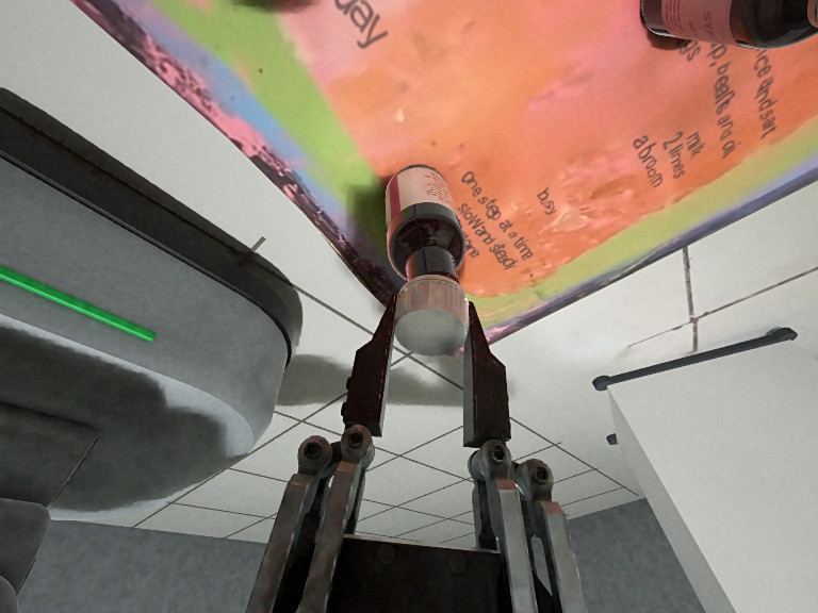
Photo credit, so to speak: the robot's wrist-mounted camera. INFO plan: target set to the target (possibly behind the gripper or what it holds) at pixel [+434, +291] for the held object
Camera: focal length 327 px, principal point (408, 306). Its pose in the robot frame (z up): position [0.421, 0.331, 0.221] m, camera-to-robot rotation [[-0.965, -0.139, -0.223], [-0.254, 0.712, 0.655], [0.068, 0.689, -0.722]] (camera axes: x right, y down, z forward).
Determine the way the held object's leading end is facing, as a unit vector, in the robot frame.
[-0.15, -0.06, -0.99]

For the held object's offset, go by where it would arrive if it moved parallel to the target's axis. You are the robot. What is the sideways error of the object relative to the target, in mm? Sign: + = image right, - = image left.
-1.9 mm

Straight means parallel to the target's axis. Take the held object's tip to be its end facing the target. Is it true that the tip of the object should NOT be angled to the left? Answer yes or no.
no

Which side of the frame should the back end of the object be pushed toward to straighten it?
Right

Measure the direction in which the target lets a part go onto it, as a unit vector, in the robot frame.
[0.00, 0.00, -1.00]

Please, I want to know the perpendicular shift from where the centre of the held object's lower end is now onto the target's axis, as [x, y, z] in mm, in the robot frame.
[-1.8, -0.6, 0.0]

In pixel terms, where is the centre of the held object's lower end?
(432, 300)

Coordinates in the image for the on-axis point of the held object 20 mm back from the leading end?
(430, 332)

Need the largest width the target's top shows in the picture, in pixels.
52 px

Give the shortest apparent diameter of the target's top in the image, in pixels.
38 px

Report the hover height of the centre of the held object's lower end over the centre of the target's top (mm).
5.9 mm

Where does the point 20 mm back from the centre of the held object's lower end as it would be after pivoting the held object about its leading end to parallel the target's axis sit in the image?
(438, 332)

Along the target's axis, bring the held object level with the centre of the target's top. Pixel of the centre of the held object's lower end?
(430, 291)

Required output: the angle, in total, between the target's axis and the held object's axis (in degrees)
9°
